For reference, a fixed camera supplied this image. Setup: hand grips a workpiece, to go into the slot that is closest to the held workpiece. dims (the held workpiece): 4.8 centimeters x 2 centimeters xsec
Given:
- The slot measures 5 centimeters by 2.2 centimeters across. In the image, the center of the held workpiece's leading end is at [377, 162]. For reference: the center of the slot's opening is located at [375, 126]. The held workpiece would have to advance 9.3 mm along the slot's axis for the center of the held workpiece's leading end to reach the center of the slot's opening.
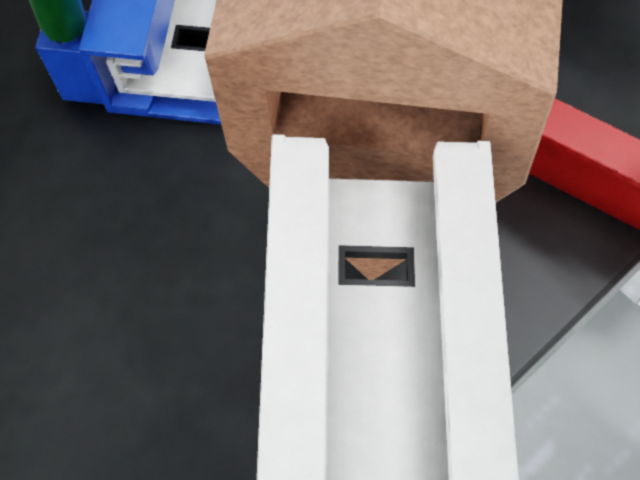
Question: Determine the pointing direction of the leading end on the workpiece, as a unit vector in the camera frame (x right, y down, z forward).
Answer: [0.01, -0.87, 0.49]
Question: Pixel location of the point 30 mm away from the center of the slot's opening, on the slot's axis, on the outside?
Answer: [359, 244]
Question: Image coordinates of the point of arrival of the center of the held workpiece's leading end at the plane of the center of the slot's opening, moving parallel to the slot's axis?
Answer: [382, 126]
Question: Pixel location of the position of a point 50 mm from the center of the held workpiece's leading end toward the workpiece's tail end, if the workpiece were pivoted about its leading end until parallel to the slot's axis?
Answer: [348, 373]
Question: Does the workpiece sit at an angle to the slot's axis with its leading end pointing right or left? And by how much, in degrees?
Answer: Left, 7°
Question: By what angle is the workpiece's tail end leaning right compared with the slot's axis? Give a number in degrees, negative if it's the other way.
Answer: 7
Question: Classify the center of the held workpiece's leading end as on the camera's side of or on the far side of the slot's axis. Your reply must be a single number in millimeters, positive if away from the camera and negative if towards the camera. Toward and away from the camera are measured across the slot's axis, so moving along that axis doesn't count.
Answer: -0.2
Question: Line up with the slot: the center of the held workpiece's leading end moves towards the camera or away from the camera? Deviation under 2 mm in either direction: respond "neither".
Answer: neither
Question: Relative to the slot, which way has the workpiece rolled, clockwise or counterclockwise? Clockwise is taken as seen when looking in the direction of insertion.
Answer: Clockwise
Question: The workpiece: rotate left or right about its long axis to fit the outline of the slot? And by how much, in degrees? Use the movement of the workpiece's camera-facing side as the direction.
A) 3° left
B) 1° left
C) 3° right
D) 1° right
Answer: A
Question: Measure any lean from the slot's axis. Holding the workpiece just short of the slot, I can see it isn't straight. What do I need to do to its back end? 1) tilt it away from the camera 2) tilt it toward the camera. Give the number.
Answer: 1
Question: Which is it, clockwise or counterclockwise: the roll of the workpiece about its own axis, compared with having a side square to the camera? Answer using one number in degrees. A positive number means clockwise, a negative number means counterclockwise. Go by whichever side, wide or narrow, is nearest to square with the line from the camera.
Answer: 5
